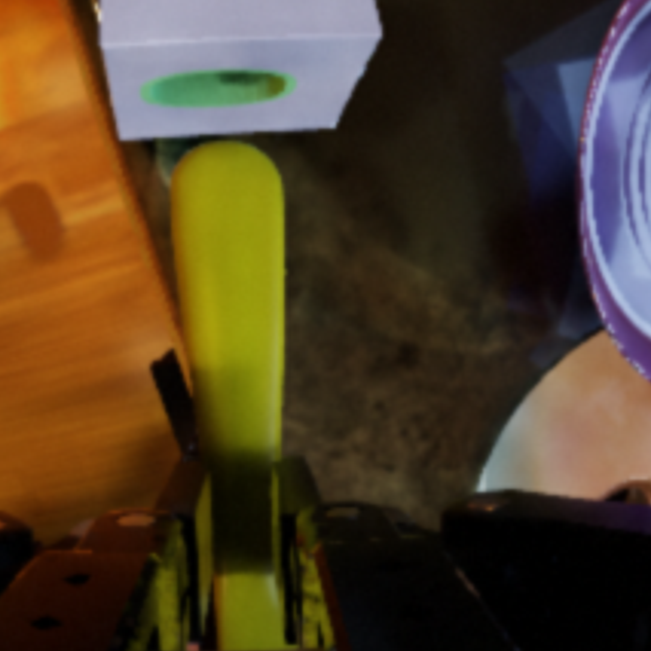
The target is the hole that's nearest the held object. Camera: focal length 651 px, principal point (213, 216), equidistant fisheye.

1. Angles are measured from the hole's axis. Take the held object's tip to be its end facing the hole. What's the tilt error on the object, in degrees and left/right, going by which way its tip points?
3° right
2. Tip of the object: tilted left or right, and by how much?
Right by 3°
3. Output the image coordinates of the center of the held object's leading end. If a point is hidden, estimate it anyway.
(223, 141)
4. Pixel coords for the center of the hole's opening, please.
(218, 89)
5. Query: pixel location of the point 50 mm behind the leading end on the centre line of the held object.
(235, 384)
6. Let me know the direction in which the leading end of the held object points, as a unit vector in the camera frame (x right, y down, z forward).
[-0.04, -0.96, 0.29]
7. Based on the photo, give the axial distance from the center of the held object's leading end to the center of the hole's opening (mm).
11 mm
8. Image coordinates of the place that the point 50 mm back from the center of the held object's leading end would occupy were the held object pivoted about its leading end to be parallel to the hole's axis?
(246, 384)
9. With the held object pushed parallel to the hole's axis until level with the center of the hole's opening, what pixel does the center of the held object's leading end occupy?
(218, 95)
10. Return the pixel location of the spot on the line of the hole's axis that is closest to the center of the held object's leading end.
(223, 135)
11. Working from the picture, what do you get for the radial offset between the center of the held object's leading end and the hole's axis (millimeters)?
3 mm
